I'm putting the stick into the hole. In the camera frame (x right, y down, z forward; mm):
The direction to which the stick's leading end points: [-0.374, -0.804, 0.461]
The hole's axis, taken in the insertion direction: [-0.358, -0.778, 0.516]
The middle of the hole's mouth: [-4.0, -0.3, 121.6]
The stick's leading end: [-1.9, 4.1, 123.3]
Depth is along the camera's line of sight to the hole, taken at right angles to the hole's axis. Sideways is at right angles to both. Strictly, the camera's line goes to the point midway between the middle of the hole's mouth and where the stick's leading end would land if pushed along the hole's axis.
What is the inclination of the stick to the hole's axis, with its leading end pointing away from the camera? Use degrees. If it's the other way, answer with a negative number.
-3.6
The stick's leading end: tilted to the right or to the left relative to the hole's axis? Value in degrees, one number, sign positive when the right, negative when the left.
-0.4
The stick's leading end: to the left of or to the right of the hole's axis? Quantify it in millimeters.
0 mm
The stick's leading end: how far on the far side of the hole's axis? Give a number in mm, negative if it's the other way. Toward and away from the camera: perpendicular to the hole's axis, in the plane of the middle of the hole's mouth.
+4
